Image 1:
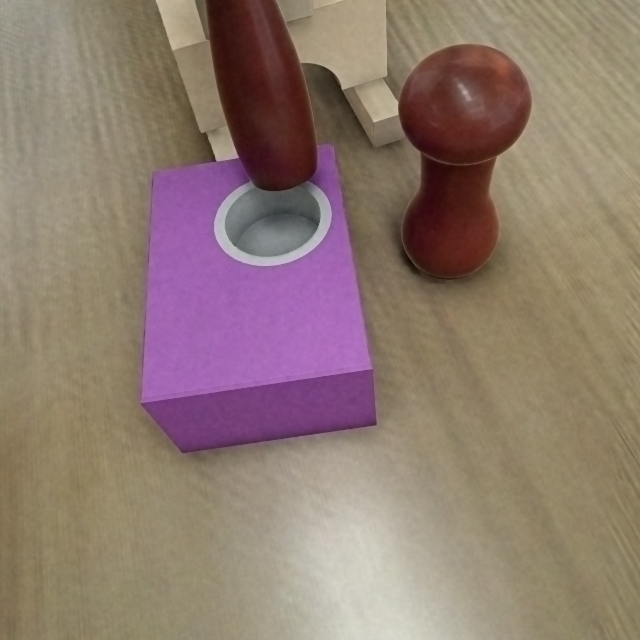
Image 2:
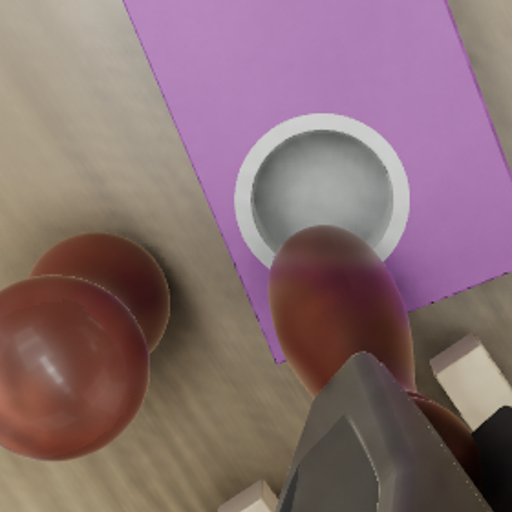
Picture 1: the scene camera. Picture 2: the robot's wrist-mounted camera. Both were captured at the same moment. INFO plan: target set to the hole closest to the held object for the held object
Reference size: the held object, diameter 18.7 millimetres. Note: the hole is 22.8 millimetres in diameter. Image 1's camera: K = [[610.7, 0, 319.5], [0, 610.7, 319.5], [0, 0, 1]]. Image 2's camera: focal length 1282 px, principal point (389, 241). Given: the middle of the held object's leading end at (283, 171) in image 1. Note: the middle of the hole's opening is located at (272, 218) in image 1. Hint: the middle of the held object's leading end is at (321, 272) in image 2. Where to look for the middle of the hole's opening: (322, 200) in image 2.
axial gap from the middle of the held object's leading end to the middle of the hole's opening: 4.4 mm
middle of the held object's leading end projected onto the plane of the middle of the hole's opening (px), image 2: (321, 267)

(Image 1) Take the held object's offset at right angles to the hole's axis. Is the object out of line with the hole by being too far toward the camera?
No

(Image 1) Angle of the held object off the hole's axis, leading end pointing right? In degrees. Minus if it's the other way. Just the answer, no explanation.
2

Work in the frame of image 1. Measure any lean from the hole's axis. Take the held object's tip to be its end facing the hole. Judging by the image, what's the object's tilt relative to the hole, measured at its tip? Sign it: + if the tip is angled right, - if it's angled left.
2°

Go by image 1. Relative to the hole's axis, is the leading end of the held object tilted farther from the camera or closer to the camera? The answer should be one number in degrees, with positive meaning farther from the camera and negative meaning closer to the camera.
-11

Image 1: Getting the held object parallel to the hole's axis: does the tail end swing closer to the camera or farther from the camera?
closer
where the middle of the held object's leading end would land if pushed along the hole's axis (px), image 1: (286, 185)
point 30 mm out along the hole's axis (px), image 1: (245, 114)
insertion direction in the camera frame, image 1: [0.11, 0.53, 0.84]
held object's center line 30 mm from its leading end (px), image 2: (352, 351)

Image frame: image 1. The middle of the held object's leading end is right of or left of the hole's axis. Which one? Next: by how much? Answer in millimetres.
right, 5.1 mm

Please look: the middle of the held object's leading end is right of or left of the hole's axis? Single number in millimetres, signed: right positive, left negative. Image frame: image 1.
5.1
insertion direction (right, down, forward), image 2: [-0.07, -0.18, 0.98]
